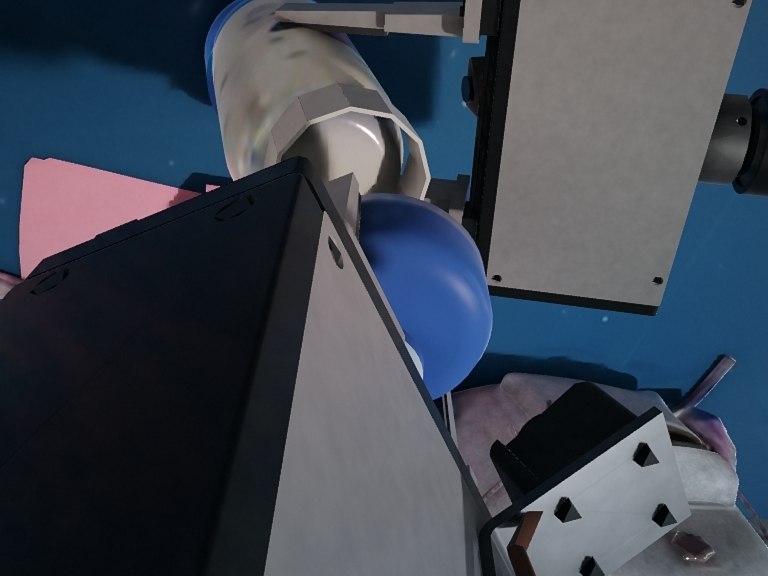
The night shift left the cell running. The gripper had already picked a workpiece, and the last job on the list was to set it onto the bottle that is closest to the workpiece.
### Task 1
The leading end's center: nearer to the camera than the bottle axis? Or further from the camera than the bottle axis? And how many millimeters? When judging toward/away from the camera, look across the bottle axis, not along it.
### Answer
13 mm further
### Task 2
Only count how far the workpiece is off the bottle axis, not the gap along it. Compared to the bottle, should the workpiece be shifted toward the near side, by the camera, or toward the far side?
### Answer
Toward the near side, 13 mm.
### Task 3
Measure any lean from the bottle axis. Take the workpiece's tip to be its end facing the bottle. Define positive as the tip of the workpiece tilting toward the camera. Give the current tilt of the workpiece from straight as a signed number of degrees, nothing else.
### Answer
-6
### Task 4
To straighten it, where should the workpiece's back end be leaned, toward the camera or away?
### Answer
It should be leaned away from the camera.
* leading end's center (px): (383, 283)
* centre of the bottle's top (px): (351, 186)
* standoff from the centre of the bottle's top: 39 mm
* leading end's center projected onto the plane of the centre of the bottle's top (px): (357, 219)
